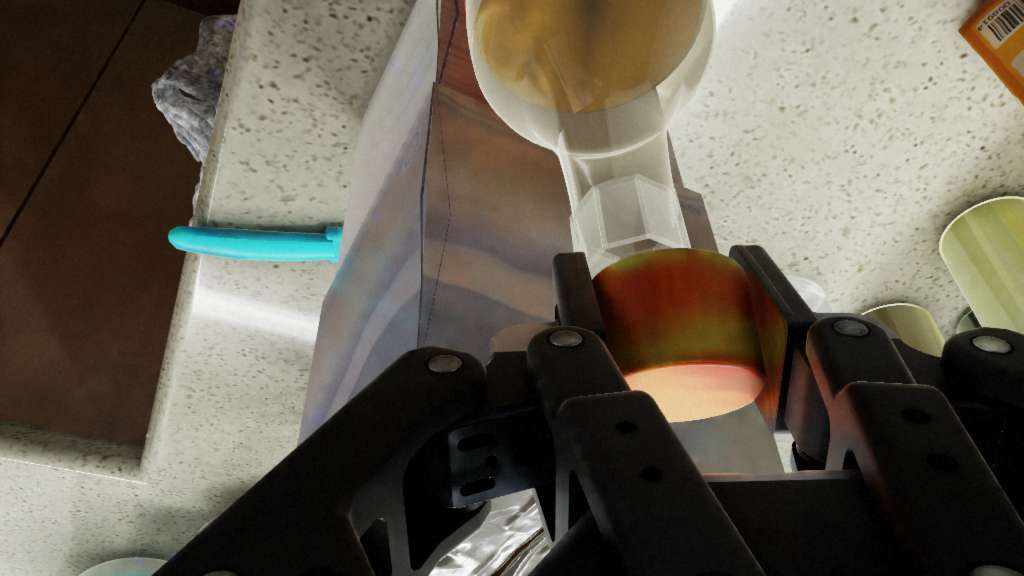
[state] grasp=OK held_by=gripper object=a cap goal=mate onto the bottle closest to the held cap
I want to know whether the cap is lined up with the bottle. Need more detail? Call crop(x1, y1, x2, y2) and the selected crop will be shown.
crop(470, 110, 860, 500)
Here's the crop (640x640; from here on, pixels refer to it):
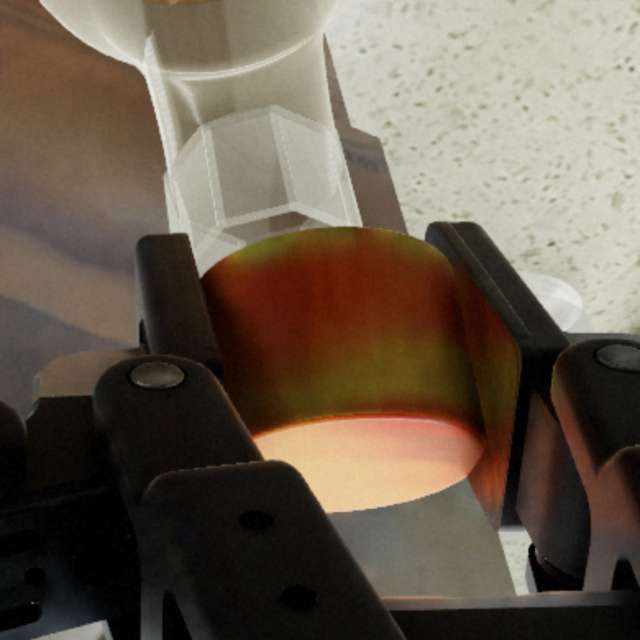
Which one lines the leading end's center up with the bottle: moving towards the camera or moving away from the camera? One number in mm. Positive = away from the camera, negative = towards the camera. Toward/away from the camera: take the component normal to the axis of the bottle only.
7
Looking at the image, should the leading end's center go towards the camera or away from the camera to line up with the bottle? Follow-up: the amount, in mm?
Away, 7 mm
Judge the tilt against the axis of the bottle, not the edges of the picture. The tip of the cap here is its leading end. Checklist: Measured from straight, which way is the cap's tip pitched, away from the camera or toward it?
The tip is pitched 16° toward the camera.
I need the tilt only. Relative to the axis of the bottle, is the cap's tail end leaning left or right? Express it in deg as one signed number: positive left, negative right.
4
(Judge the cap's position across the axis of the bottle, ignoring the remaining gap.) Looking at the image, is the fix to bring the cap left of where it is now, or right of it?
The fix is to bring it left.
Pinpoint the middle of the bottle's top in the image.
(275, 277)
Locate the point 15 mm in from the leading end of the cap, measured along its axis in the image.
(334, 405)
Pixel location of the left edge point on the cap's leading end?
(191, 305)
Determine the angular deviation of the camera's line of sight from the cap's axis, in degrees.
63 degrees
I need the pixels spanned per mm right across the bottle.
8.0
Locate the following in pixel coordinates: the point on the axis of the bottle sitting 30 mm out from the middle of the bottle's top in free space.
(312, 467)
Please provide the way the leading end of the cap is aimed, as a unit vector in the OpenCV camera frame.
[-0.03, -0.89, 0.46]
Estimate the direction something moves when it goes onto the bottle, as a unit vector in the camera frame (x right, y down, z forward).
[-0.03, -0.72, 0.70]
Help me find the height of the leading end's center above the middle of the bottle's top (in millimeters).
10 mm
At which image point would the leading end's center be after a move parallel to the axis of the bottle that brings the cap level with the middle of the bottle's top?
(307, 232)
